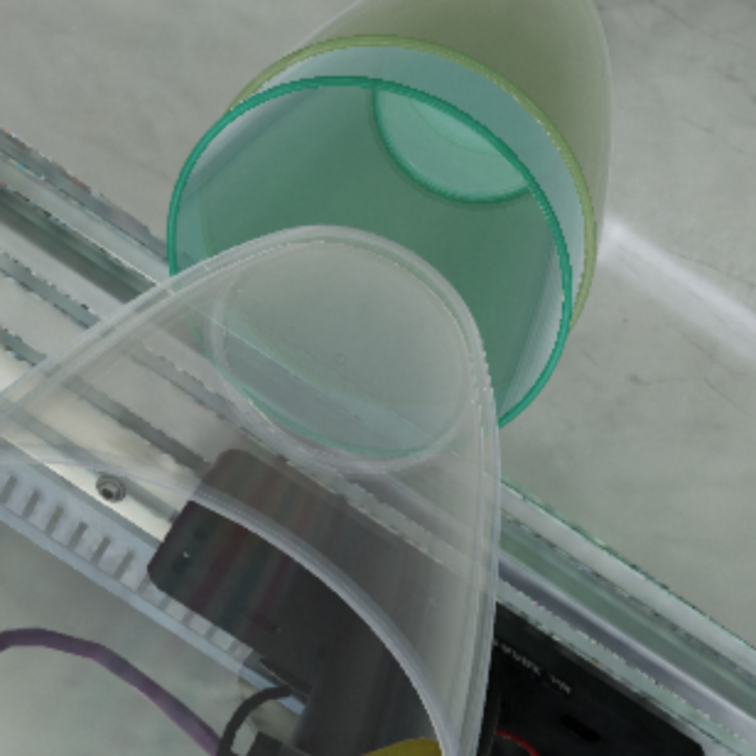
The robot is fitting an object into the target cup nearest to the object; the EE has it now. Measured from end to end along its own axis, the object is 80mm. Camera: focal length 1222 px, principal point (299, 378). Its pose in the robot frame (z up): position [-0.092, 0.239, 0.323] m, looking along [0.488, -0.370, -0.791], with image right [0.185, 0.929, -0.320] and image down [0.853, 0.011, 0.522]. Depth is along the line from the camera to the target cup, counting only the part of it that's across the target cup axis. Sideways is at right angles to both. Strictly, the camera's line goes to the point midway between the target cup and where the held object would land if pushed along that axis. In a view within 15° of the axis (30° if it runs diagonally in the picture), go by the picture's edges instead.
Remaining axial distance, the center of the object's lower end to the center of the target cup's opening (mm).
27.0 mm

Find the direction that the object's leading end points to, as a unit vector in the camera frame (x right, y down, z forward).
[0.32, -0.53, 0.78]

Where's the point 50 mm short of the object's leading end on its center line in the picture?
(231, 551)

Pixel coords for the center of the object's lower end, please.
(343, 355)

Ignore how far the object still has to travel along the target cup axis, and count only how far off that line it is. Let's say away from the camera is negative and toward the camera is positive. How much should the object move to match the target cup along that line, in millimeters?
-3.7 mm

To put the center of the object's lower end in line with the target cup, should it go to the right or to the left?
Left

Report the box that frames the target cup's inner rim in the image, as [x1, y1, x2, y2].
[173, 87, 562, 448]

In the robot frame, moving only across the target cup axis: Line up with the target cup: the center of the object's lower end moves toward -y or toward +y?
-y

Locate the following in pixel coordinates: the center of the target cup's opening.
(358, 282)

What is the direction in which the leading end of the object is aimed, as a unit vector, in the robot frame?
[-0.01, 0.00, -1.00]

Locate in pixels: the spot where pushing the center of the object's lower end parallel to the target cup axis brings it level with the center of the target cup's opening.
(387, 279)

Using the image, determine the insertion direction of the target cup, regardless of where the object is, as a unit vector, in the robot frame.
[0.00, 0.00, -1.00]

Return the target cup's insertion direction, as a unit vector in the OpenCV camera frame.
[0.32, -0.52, 0.79]

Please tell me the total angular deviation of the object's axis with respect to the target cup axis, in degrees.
0.6 degrees
